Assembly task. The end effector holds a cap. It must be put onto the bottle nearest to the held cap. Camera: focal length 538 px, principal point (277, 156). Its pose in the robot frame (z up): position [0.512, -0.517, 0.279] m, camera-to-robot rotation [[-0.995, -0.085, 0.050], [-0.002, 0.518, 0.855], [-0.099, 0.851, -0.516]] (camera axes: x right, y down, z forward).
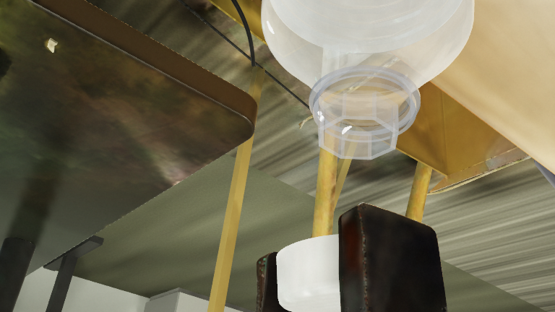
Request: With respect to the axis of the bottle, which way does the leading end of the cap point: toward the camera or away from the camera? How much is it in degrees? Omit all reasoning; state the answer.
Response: toward, 4.8 degrees
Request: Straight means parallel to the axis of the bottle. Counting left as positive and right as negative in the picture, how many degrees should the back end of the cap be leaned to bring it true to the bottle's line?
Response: 9.9°
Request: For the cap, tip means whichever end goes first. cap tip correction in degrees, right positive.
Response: 9.9
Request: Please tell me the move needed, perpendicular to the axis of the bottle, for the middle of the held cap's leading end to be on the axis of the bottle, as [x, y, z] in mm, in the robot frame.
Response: [-4.8, -0.2, 0.0]
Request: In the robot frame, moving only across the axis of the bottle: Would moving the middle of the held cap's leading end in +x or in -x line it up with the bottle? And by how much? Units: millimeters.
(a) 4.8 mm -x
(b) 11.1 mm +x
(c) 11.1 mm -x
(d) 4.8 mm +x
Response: a
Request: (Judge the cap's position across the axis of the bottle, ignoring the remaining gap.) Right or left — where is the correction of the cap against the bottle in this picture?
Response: Right
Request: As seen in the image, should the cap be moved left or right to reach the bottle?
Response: Right
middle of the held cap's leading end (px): (333, 253)
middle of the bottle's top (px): (357, 139)
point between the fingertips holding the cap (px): (339, 239)
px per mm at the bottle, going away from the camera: 2.1
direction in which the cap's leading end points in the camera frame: [-0.08, -0.88, 0.46]
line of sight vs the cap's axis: 73.4 degrees
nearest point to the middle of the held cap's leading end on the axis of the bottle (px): (354, 254)
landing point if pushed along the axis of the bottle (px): (339, 138)
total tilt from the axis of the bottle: 11.0 degrees
